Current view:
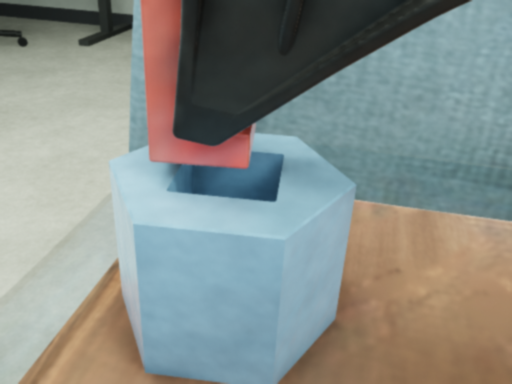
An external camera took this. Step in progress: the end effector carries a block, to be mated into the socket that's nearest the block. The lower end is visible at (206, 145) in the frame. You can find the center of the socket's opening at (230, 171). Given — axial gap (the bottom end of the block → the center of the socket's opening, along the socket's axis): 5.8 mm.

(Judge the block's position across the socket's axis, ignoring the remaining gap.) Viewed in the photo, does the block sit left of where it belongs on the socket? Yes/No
Yes
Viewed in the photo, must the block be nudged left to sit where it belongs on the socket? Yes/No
No
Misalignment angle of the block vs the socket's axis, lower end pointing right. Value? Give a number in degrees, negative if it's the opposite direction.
0
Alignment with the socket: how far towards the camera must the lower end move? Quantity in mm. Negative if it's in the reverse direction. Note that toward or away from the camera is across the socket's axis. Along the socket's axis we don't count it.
5
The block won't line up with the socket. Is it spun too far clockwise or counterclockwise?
It's spun 3° too far counterclockwise.
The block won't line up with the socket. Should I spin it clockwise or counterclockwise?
Spin it 3° clockwise.
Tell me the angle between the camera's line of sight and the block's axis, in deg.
66 degrees
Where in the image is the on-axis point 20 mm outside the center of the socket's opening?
(231, 106)
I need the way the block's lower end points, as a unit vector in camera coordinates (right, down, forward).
[-0.05, 0.88, 0.48]
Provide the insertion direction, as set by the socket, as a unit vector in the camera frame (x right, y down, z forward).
[-0.05, 0.88, 0.48]
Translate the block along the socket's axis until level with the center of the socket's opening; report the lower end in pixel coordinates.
(206, 163)
